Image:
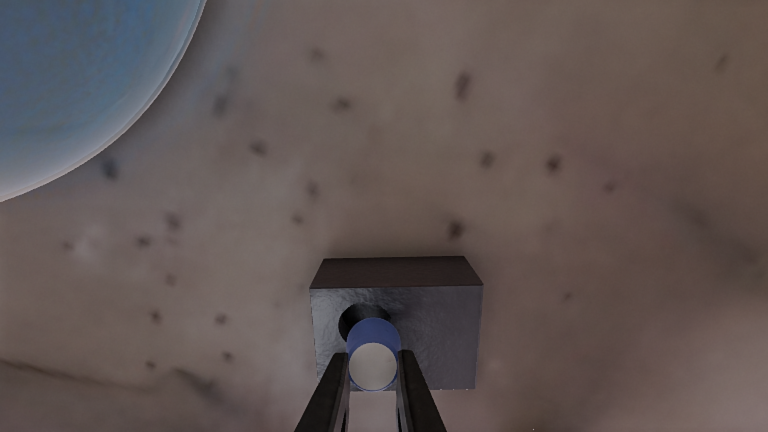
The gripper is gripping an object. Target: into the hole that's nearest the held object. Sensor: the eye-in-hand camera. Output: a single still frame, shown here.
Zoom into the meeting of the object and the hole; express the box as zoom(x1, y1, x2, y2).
zoom(340, 290, 460, 410)
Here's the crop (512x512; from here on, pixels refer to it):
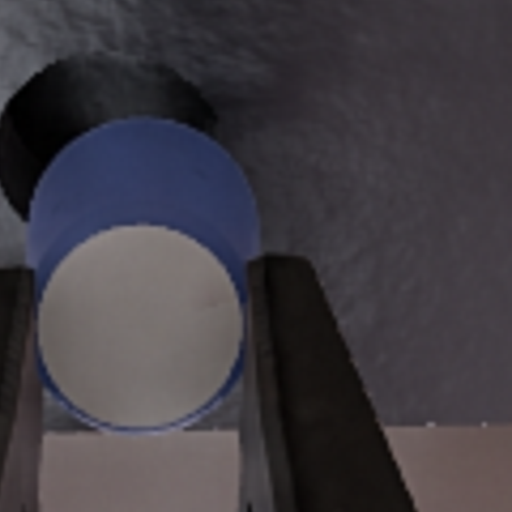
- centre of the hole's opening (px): (108, 155)
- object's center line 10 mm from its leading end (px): (141, 288)
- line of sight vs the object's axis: 25 deg
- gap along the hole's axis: 7.1 mm
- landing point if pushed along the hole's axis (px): (145, 177)
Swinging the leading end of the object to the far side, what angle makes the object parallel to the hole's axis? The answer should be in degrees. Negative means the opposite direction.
-14
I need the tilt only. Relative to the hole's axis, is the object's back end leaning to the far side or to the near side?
near side
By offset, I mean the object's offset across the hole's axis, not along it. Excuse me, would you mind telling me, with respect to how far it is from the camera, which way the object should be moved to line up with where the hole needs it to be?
Nearer the camera
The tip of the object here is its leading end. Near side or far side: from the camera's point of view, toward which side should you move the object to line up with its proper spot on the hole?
Near side
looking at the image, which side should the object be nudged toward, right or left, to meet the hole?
left
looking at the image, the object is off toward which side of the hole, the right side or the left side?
the right side
